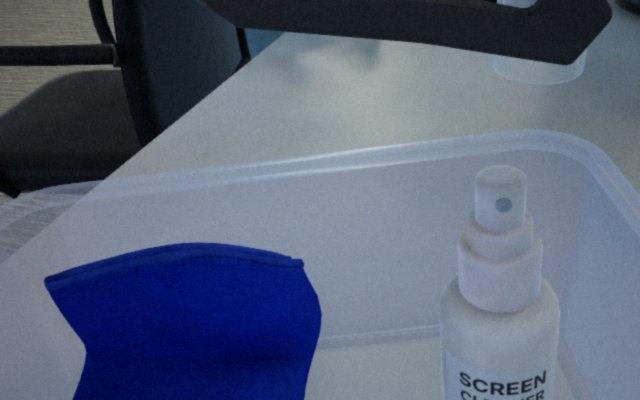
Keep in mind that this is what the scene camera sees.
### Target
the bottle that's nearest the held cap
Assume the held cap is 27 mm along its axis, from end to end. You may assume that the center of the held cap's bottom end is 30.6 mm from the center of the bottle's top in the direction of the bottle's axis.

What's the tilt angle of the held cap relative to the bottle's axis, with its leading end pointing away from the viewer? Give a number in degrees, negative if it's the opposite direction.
1
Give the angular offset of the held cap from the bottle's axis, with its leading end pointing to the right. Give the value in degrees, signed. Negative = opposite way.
-4
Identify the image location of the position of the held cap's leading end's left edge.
x=491, y=65
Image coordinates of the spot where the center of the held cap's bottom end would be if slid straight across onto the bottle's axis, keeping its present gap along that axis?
x=503, y=69
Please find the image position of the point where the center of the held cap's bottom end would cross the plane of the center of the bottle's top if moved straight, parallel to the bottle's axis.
x=531, y=175
